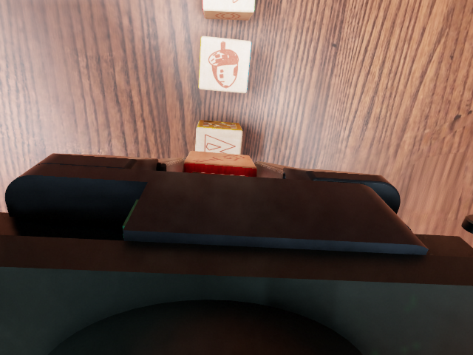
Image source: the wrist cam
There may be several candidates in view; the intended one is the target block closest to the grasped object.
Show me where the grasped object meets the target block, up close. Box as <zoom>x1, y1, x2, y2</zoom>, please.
<zoom>140, 110, 270, 240</zoom>
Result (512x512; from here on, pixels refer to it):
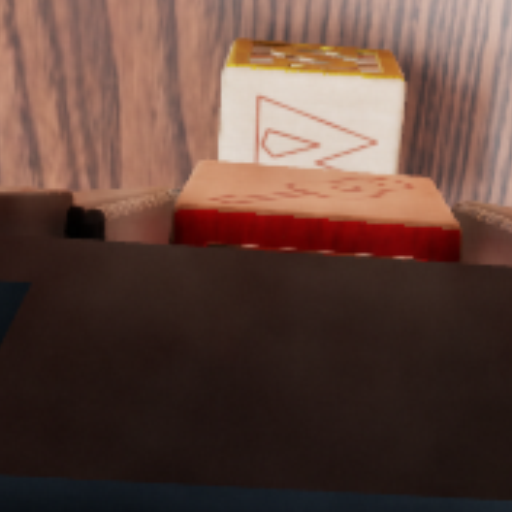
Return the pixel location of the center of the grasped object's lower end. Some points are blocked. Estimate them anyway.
(307, 281)
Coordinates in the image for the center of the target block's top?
(309, 161)
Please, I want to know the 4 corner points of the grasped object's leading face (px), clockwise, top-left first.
(196, 156), (435, 176), (411, 399), (183, 384)
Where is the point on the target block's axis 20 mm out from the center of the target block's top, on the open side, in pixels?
(309, 194)
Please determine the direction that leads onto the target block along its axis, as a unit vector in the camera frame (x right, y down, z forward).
[-0.06, -0.33, 0.94]
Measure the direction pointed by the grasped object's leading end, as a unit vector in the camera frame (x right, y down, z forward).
[-0.06, -0.24, 0.97]
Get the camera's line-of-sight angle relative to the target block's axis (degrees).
14
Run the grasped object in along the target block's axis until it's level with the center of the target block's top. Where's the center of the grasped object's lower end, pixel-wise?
(306, 183)
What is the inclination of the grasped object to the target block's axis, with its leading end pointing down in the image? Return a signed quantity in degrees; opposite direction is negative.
5
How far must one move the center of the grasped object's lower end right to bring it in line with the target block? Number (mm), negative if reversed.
0.5
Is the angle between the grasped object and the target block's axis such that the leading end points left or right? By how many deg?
0 degrees
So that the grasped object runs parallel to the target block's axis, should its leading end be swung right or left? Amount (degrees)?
0 degrees
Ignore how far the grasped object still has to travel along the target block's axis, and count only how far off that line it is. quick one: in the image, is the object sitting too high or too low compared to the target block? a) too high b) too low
b
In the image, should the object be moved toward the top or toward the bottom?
Top
